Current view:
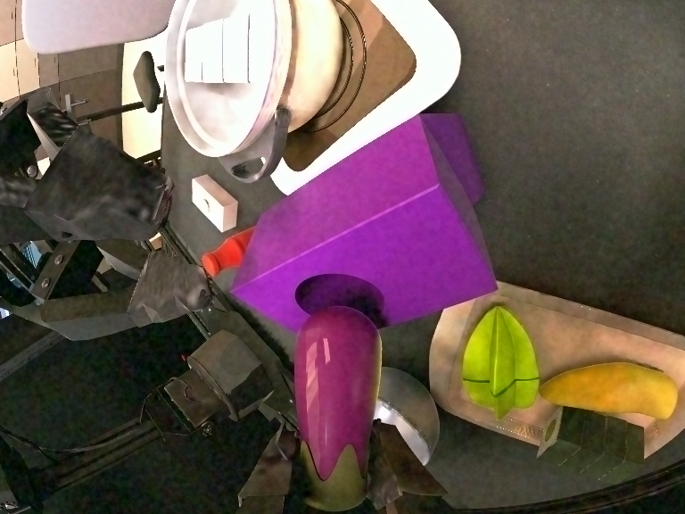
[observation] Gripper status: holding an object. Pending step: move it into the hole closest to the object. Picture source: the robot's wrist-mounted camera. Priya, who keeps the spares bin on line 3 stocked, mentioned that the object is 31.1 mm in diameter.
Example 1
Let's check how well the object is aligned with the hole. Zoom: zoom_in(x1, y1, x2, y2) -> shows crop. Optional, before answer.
zoom_in(190, 134, 570, 514)
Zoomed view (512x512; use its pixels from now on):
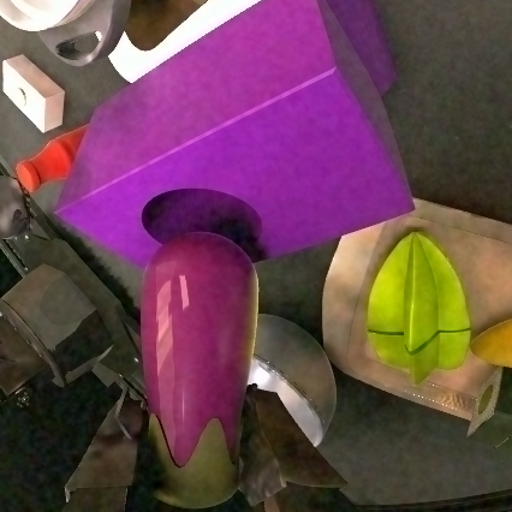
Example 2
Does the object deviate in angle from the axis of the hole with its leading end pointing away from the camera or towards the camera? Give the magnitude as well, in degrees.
Towards, 12.1°
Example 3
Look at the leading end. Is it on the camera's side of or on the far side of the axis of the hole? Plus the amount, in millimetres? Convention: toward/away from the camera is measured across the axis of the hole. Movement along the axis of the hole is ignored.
0 mm
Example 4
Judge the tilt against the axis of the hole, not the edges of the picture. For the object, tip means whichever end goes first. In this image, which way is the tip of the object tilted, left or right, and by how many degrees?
Left, 4.1 degrees
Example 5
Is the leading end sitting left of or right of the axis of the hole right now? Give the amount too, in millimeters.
Right, 1 mm
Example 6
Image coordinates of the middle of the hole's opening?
(201, 226)
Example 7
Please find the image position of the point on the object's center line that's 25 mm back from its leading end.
(198, 323)
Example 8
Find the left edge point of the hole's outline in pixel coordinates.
(141, 218)
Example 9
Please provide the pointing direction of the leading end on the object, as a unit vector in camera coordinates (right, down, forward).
[0.03, -0.87, 0.49]
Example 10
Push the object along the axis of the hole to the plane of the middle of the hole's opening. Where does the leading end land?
(203, 226)
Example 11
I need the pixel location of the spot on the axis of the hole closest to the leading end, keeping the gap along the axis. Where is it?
(200, 234)
